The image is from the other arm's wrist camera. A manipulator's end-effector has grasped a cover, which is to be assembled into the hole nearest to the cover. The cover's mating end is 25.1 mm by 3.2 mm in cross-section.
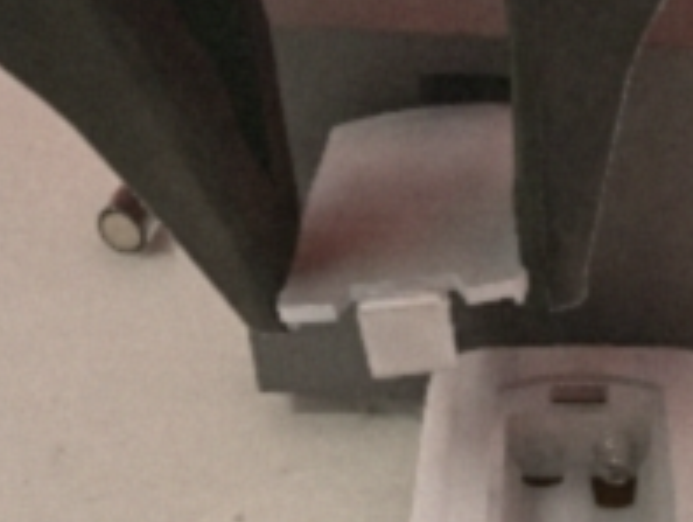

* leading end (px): (423, 117)
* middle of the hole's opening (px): (519, 99)
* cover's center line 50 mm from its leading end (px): (407, 260)
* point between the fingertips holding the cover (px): (412, 275)
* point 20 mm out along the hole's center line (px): (512, 167)
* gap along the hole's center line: 1.3 mm
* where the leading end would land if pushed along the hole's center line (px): (424, 113)
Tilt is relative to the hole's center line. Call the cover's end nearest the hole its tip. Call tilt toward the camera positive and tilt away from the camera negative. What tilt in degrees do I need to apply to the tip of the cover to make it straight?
+8°
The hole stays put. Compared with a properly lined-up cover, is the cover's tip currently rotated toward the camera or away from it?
The tip is rotated 8° away from the camera.
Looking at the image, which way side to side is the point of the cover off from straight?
Left
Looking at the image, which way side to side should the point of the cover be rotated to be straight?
Right
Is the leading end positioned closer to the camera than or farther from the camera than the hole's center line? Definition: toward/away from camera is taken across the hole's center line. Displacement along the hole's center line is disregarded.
farther
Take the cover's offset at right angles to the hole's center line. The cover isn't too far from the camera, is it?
Yes, it is.
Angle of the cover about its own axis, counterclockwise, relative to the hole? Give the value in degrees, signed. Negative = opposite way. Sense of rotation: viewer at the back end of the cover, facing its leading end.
8
